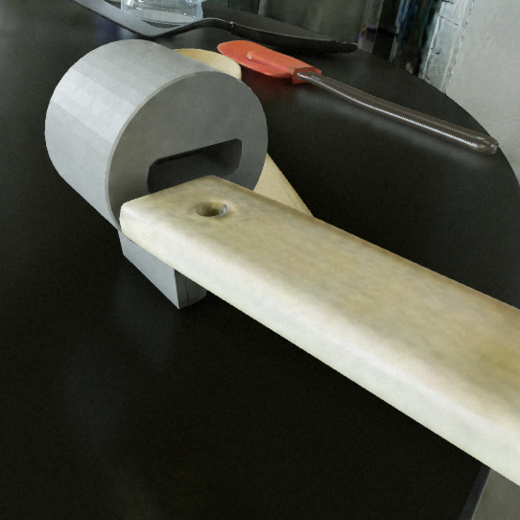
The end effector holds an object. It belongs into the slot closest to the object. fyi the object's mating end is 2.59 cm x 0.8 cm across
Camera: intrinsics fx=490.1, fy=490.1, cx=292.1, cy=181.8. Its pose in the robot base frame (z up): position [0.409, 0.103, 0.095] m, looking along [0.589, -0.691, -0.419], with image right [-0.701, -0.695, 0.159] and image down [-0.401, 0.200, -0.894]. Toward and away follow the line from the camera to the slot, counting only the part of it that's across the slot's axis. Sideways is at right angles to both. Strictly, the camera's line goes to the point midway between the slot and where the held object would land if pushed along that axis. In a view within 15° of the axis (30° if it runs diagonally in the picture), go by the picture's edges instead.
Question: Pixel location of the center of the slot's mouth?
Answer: (197, 166)
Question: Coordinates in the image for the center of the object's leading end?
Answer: (166, 199)
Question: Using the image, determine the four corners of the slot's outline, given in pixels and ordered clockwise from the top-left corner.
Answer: (146, 161), (242, 136), (240, 170), (147, 199)
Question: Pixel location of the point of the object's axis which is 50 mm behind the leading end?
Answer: (348, 302)
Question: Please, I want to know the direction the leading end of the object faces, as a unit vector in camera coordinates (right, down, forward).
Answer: [-0.74, -0.31, 0.59]
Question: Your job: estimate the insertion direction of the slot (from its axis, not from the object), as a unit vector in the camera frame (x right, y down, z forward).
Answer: [-0.70, -0.40, 0.59]
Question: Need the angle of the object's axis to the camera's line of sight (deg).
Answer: 42°
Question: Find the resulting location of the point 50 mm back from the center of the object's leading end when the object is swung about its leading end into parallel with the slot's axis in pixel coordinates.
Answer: (335, 329)
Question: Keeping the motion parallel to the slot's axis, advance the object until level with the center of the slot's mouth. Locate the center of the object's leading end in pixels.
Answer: (150, 187)
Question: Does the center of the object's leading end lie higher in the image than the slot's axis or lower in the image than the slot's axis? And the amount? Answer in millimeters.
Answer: lower, 10.5 mm
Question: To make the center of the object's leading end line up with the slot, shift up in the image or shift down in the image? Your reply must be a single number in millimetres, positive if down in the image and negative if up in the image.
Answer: -10.5
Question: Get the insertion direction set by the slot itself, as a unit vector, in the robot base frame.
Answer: [1.00, 0.00, 0.00]
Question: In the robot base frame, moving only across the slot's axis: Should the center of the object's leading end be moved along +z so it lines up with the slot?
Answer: yes
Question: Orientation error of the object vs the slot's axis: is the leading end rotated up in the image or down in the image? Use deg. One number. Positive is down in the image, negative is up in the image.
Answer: 6
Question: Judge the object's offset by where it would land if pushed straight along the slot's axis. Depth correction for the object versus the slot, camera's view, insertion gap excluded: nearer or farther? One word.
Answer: farther
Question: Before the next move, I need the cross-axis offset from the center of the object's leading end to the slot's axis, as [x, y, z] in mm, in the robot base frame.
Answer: [0.0, -13.0, 2.7]
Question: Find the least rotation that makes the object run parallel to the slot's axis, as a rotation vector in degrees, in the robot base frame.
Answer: [0, -5, -3]
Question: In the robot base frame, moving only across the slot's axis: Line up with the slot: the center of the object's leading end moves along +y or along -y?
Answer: -y
